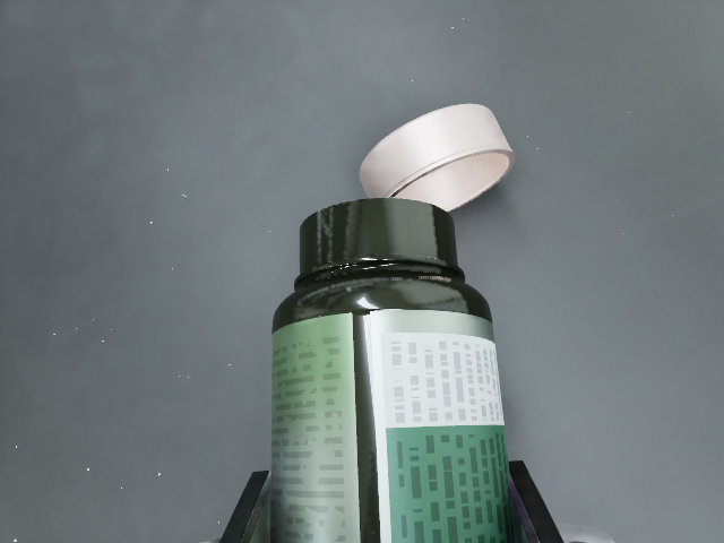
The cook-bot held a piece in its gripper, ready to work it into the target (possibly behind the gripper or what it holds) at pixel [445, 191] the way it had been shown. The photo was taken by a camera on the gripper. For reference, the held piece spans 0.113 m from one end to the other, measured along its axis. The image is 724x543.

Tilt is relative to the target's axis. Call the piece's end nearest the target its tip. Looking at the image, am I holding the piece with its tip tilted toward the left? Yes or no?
No

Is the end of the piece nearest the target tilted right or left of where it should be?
right

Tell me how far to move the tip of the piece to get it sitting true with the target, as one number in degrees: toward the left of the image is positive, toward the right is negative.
18°

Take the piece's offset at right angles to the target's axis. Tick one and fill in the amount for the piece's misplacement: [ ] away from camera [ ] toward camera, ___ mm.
Toward camera, 27 mm

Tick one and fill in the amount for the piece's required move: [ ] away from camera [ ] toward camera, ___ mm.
Away from camera, 27 mm

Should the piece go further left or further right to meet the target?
right

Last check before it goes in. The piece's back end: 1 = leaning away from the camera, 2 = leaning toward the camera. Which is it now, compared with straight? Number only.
2

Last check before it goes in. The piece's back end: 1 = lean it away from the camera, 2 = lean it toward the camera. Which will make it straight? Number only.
1

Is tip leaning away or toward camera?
away
